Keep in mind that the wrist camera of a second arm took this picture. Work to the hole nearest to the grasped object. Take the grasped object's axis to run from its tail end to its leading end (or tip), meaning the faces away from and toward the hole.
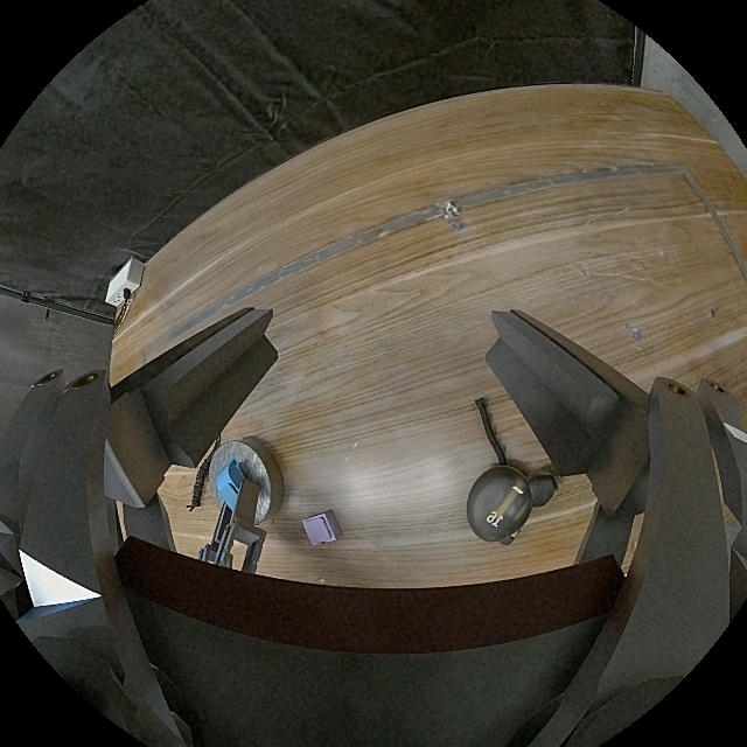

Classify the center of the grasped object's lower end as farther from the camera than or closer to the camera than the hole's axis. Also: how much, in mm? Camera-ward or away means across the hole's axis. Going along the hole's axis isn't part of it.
closer, 18 mm
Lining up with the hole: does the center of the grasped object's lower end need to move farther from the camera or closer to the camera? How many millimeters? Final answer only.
farther, 18 mm
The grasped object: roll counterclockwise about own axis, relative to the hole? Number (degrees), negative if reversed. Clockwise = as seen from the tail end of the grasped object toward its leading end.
-2.4
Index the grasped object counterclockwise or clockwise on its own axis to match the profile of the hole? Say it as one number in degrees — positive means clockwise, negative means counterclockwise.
-2.4
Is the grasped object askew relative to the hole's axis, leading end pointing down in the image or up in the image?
up
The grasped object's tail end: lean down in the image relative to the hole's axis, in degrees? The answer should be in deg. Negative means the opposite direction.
15.6
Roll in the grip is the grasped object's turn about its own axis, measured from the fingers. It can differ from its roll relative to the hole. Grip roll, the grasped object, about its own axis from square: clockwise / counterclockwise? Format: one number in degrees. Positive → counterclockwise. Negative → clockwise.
-1.7
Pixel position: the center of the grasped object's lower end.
x=238, y=484
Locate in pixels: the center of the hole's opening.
x=236, y=484
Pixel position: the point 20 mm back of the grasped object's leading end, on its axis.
x=228, y=490
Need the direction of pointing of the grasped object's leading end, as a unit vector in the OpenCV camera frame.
[0.28, -0.10, 0.96]
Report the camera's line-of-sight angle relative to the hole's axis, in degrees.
46.6°
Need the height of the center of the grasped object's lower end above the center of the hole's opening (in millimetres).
13 mm
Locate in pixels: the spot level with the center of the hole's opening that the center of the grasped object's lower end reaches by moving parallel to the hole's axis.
x=246, y=482
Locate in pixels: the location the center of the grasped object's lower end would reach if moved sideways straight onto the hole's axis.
x=229, y=486
